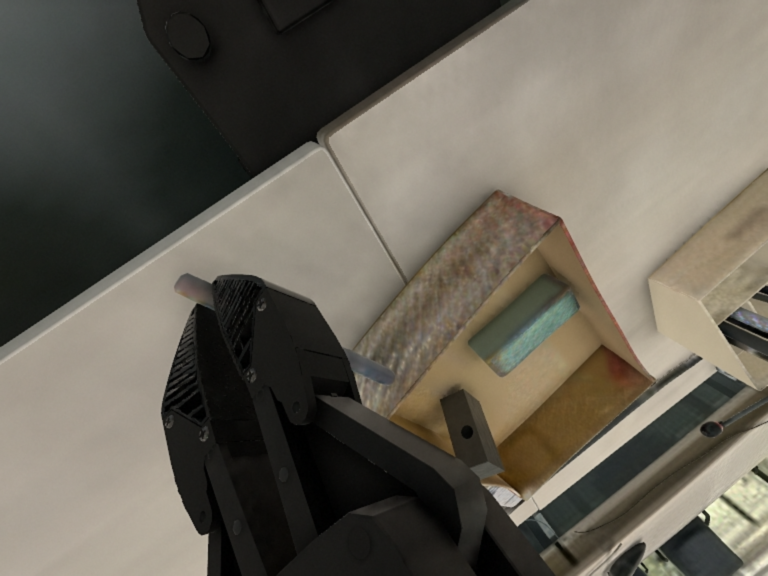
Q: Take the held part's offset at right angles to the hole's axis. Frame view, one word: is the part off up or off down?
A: down

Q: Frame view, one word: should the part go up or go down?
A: up

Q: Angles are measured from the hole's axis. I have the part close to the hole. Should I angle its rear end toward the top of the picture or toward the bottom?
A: Top

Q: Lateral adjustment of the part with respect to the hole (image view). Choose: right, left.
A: Left

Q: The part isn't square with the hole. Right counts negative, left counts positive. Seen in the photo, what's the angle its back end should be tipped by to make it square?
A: -7°
